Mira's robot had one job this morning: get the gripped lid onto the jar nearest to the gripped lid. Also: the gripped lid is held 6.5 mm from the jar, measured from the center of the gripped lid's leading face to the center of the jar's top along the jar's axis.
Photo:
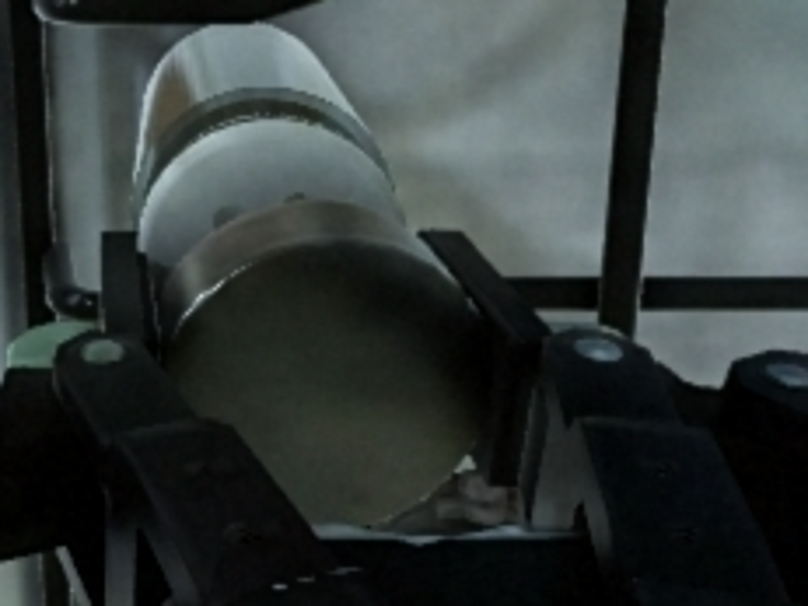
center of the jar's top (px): [272, 260]
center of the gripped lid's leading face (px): [301, 342]
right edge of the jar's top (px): [410, 231]
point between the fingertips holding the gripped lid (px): [273, 280]
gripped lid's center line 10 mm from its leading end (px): [318, 380]
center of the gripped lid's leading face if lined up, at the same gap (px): [276, 277]
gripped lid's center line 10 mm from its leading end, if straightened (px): [310, 375]
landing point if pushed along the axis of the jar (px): [297, 323]
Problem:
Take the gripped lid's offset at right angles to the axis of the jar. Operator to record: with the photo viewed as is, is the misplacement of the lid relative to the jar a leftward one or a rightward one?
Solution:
Rightward
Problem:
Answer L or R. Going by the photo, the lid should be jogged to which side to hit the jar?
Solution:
L
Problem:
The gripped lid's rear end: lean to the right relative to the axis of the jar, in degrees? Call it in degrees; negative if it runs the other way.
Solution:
+5.1
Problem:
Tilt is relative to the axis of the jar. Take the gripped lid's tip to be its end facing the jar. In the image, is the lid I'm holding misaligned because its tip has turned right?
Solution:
No
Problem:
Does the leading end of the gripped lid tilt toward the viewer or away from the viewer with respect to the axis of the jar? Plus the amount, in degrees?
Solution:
toward, 5.2 degrees
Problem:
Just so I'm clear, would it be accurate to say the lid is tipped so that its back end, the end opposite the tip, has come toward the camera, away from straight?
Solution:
No
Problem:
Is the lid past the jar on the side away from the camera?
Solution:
Yes
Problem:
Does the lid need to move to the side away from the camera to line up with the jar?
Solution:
No
